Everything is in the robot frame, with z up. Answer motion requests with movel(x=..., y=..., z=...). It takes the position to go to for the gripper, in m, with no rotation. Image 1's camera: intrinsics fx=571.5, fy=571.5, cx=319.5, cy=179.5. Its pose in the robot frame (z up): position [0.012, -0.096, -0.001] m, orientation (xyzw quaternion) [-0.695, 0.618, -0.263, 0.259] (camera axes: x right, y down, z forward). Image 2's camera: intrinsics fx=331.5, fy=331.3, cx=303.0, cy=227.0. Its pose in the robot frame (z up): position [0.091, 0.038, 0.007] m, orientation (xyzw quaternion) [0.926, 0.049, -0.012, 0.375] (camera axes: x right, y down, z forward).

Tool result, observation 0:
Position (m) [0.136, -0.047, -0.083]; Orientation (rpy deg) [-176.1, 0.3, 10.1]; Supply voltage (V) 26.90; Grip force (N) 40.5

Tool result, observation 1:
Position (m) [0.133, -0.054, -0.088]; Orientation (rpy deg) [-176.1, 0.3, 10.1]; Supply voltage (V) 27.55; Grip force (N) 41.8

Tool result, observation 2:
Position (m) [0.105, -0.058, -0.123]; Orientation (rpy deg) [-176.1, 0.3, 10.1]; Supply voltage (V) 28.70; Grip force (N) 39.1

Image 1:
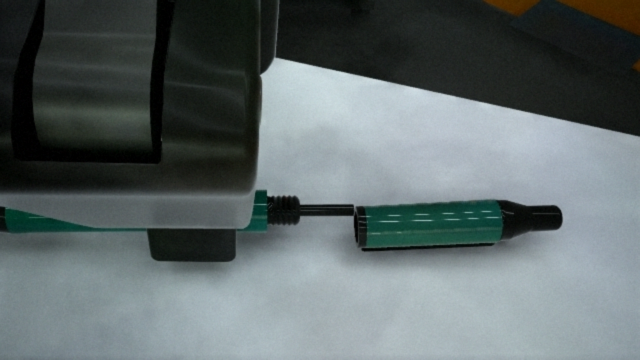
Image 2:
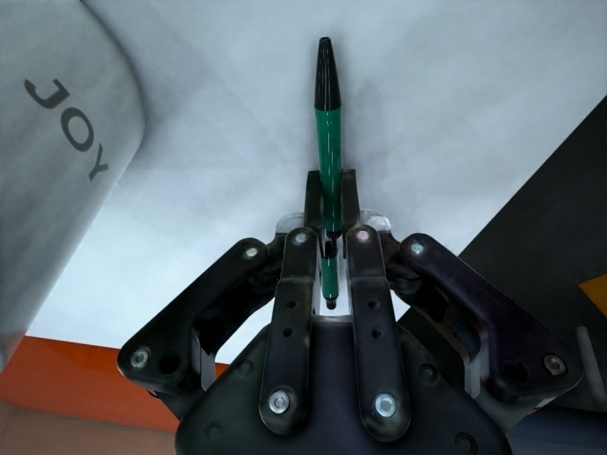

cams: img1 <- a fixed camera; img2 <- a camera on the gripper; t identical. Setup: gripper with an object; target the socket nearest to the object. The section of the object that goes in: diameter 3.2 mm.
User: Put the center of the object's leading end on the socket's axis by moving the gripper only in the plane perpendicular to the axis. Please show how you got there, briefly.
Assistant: Now at [0.105, -0.058, -0.123]
Move by [-0.003, -0.001, -0.003]
x: 0.105 - 0.003 = 0.102
y: -0.058 - 0.001 = -0.059
z: -0.123 - 0.003 = -0.126
Answer: movel(x=0.102, y=-0.059, z=-0.126)

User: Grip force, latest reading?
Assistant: 39.1 N
